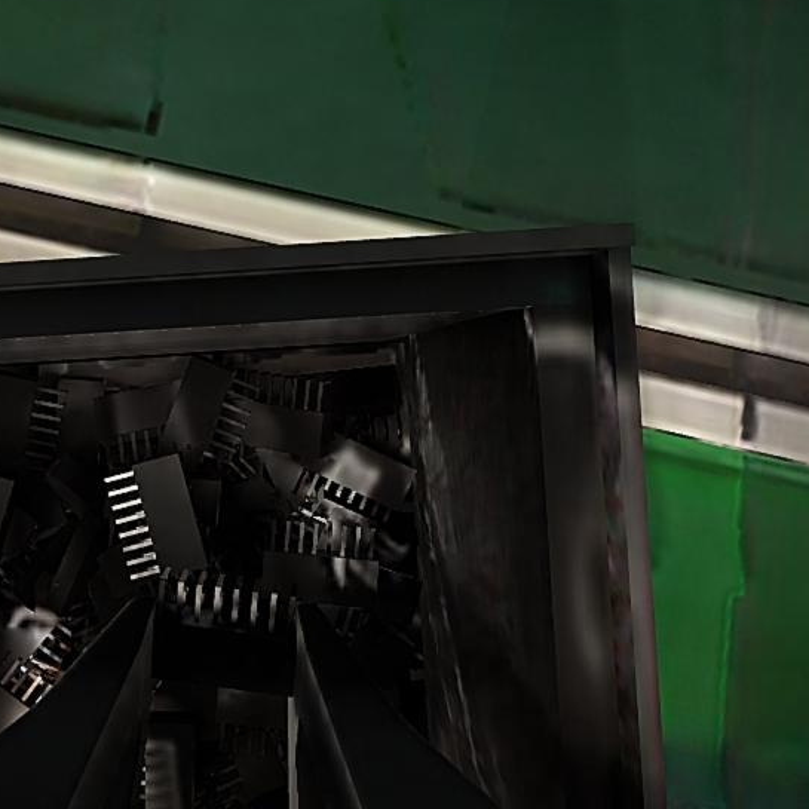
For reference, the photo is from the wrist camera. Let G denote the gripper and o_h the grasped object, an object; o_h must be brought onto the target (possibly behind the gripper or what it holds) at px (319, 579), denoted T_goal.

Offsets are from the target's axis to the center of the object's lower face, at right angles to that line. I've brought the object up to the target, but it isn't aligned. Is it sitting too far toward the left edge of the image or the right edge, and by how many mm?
The left edge, 14 mm
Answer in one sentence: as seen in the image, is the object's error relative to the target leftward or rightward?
Its error is leftward.
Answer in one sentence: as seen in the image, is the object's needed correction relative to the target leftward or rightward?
Its needed correction is rightward.
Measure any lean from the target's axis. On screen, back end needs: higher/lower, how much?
Higher, 10°
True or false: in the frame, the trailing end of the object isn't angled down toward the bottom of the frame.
False
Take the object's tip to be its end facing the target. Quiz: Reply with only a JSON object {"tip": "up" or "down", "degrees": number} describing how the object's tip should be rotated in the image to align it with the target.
{"tip": "down", "degrees": 10}
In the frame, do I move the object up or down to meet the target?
down
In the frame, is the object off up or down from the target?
up
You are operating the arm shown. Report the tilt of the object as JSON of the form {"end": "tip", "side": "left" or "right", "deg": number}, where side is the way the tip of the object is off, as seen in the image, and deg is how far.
{"end": "tip", "side": "right", "deg": 4}
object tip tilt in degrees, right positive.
4
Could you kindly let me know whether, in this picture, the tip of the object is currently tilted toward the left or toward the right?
The tip is tilted toward the right.
